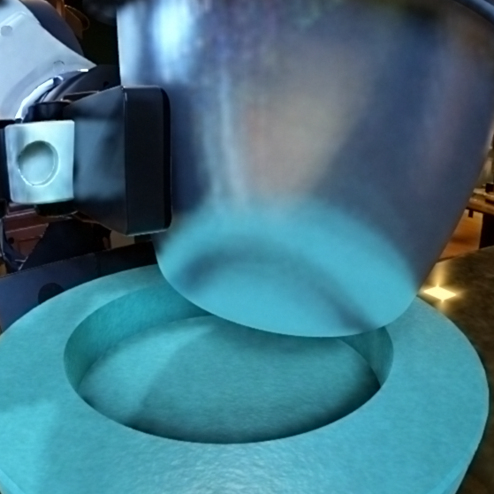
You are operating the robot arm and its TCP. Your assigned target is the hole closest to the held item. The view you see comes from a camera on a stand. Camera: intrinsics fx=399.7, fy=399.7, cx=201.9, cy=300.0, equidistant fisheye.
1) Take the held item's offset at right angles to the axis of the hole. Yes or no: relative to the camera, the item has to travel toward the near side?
Yes
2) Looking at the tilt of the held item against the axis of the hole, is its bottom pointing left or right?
left
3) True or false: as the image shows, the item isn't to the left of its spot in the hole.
True
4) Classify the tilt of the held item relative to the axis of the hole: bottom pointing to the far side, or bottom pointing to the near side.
far side
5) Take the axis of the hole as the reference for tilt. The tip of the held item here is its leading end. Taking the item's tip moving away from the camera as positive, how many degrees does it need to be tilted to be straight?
-5.6°
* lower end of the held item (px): (285,271)
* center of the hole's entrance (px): (227,329)
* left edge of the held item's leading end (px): (164,258)
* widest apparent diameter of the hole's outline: 330 px
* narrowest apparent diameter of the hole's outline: 168 px
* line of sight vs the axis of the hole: 62.7 degrees
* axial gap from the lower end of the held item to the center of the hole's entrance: 6.6 mm
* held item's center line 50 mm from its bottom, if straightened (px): (283,55)
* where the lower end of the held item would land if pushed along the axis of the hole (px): (284,297)
